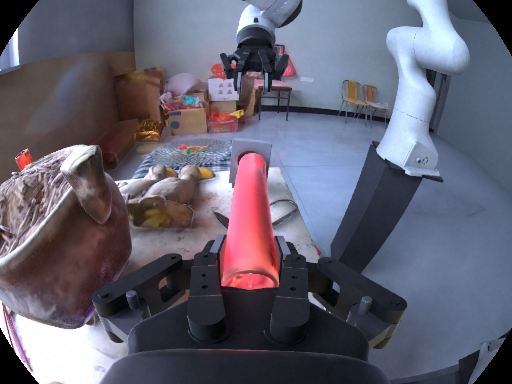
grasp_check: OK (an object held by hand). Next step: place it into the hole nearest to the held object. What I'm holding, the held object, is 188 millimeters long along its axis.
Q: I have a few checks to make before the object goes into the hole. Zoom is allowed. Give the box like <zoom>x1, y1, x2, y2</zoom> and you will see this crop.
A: <zoom>190, 130, 300, 240</zoom>
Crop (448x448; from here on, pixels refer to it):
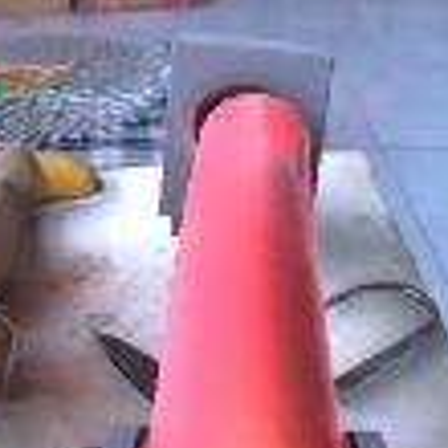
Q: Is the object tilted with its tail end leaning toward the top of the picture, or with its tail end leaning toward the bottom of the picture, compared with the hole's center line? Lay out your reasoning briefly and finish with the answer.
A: Leading end at x=254, y=142
50 mm back along its center line: x=253, y=211
If it were straight, that would be at x=253, y=180
The difference has a component of 31.9 px toward the bottom of the picture
At about 3.37 px/mm, that's 31.9 / 3.37 = 9.5 mm
Its tail end leans asin(9.5 / 50) = 11° that way, so its leading end points toward the top of the picture
Answer: down
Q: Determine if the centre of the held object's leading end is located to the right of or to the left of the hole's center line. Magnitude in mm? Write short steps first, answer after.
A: Leading end at x=254, y=142, hole at x=243, y=137
Gap along the axis ≈ 8.7 mm
Pushed straight in, it lands at x=254, y=137
Its miss has a component of 10.7 px to the right
Scale that way ≈ 2.84 px/mm
Offset = 10.7 / 2.84 = 3.8 mm
Answer: right, 3.8 mm
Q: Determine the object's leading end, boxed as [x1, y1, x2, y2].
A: [200, 92, 308, 189]
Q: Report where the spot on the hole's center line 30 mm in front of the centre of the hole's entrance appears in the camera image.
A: x=242, y=157
